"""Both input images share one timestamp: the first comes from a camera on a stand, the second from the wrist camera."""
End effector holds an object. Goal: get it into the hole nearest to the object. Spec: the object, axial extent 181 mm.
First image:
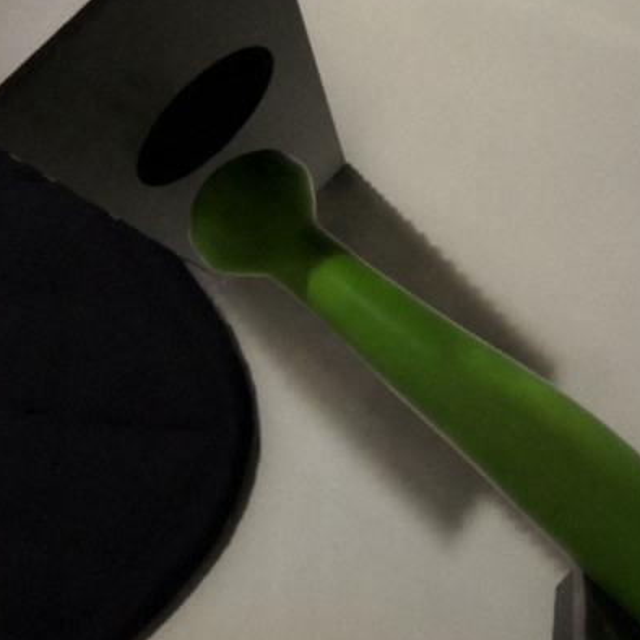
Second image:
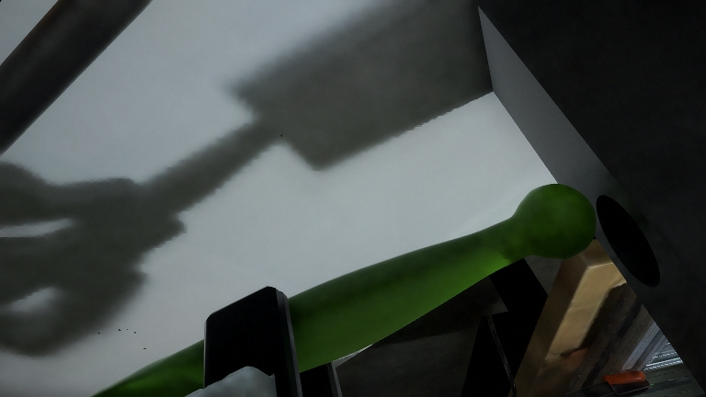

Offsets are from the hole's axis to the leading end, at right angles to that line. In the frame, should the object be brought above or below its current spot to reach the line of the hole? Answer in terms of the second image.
Below
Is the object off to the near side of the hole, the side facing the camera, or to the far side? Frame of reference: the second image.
near
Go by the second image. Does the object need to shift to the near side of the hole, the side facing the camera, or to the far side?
far
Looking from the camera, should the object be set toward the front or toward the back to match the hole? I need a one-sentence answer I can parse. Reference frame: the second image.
It should be set toward the back.
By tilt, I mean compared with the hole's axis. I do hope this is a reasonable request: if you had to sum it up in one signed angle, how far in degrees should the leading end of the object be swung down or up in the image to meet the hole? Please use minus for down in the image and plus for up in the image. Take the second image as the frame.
+3°
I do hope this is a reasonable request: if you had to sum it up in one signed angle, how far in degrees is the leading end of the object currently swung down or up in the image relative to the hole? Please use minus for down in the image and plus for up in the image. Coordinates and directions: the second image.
-3°
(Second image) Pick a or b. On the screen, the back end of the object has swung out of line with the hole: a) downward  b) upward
b
